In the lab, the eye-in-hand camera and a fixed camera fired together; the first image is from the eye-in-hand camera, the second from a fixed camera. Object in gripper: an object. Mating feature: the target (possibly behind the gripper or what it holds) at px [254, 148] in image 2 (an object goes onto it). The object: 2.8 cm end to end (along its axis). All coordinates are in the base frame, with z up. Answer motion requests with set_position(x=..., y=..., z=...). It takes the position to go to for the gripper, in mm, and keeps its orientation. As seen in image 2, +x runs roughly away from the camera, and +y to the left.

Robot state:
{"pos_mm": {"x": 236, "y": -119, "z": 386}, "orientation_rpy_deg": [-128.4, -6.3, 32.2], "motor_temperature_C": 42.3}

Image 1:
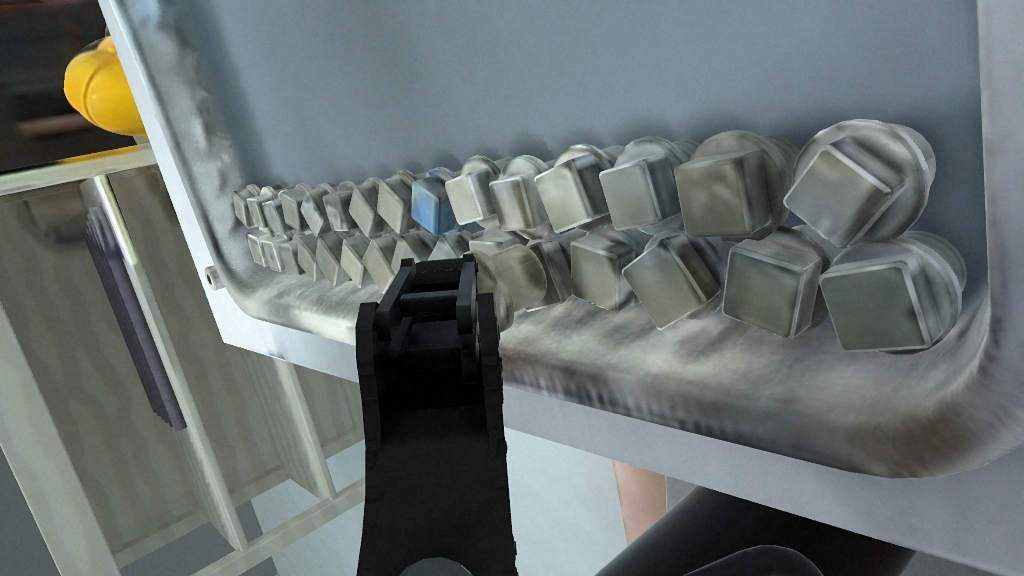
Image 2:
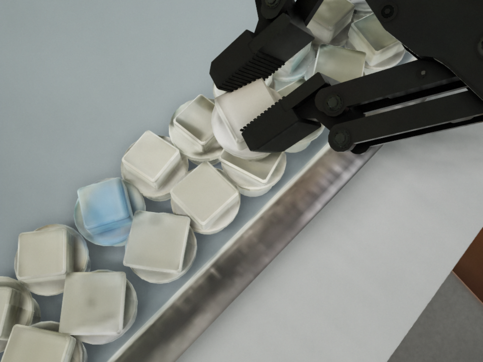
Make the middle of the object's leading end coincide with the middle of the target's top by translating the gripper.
set_position(x=232, y=-120, z=384)
